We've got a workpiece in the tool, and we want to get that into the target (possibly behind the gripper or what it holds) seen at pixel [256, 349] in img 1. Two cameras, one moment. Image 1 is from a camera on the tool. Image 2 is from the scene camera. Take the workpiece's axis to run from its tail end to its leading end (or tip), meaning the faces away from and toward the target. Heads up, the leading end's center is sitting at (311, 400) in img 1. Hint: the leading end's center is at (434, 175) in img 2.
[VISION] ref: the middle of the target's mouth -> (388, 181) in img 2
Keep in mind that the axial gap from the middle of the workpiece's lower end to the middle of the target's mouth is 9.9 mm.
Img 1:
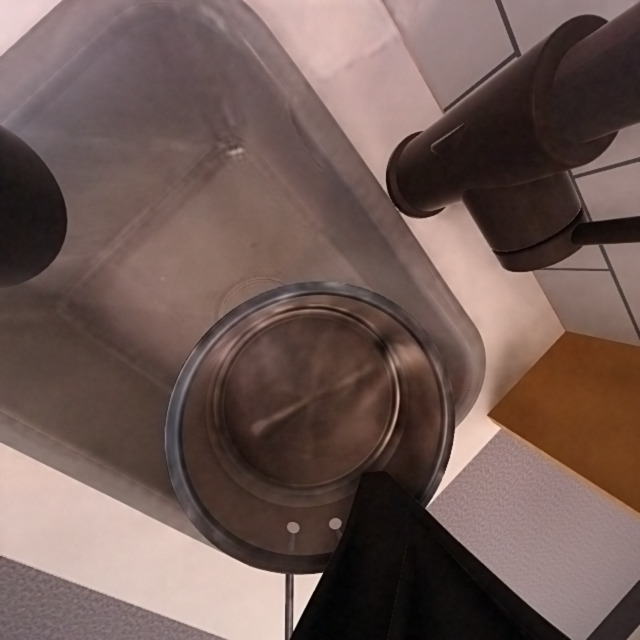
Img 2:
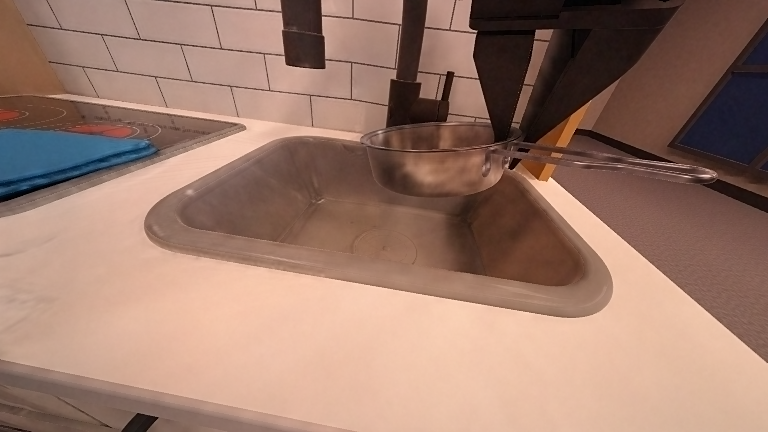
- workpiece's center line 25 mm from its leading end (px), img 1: (321, 423)
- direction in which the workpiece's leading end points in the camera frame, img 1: [-0.17, -0.02, 0.99]
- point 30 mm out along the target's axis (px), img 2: (392, 141)
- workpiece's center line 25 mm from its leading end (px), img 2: (435, 139)
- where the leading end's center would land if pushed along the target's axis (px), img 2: (431, 187)
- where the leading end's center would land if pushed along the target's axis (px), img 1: (307, 390)

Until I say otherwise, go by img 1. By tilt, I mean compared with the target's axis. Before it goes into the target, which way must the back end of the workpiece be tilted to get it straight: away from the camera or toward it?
The back end must be tilted 11° away from the camera.

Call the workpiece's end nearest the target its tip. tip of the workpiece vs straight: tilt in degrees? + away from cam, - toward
+11°

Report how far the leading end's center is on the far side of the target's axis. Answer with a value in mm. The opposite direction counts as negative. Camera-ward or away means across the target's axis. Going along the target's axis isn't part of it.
28

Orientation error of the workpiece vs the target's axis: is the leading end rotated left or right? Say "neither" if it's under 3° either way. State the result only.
neither

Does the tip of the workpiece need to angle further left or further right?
Further left

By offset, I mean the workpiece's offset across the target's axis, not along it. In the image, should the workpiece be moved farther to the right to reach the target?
No

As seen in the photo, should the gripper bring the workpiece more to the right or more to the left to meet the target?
It should bring it more to the left.
